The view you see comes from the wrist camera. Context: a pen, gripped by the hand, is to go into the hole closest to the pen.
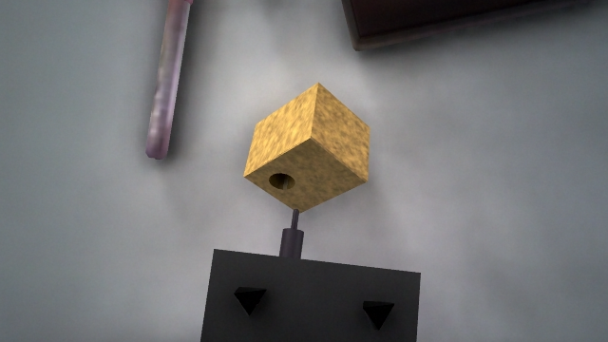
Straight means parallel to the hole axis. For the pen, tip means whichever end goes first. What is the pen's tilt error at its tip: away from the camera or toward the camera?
The tip is off by 19° toward the camera.
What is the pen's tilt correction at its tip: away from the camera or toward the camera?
The tip needs 19° away from the camera.
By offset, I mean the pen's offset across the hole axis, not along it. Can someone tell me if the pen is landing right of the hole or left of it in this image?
It's landing right of it.
